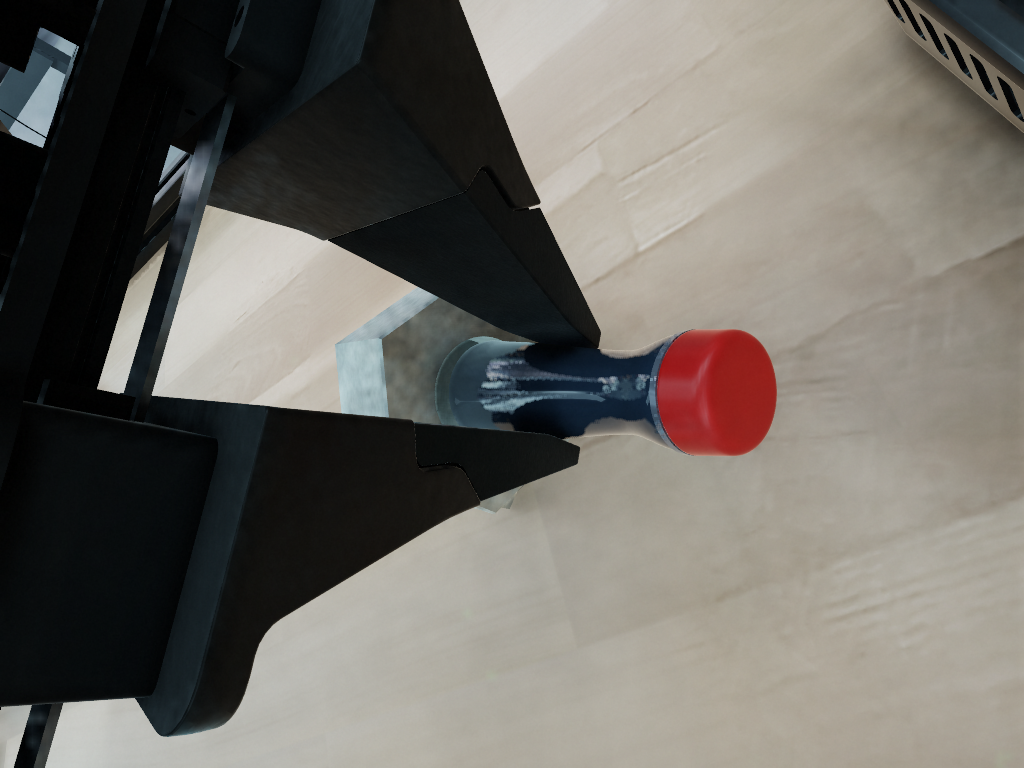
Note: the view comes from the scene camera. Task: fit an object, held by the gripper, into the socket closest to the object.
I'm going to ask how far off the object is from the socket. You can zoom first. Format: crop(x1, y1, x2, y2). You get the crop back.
crop(210, 200, 720, 710)
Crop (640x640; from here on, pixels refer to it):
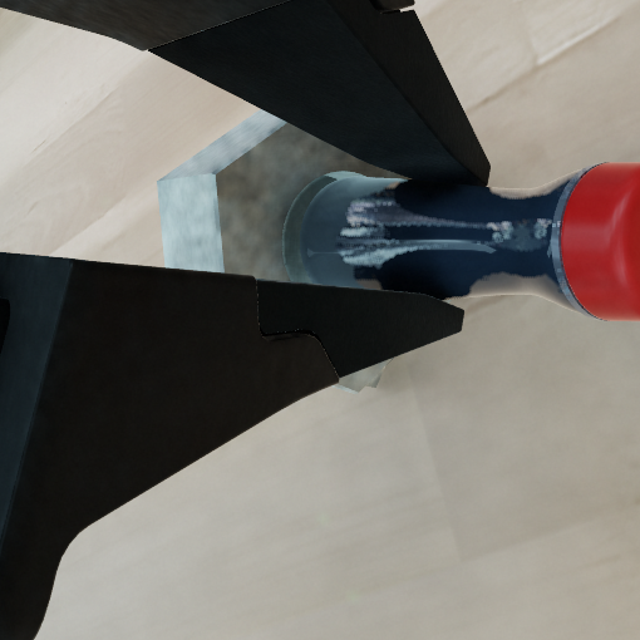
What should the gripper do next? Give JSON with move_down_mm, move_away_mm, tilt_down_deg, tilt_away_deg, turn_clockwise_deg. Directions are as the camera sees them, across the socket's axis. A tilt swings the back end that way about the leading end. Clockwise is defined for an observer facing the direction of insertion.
{"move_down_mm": 0.3, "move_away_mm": 0.0, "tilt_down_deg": 1, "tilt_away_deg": -1, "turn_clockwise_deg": 0}
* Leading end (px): (353, 241)
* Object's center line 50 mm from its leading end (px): (579, 241)
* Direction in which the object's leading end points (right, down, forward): [-0.58, 0.01, 0.81]
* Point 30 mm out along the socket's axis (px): (454, 245)
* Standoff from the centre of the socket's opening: 2.5 mm
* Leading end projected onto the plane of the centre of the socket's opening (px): (345, 240)
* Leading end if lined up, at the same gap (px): (353, 242)
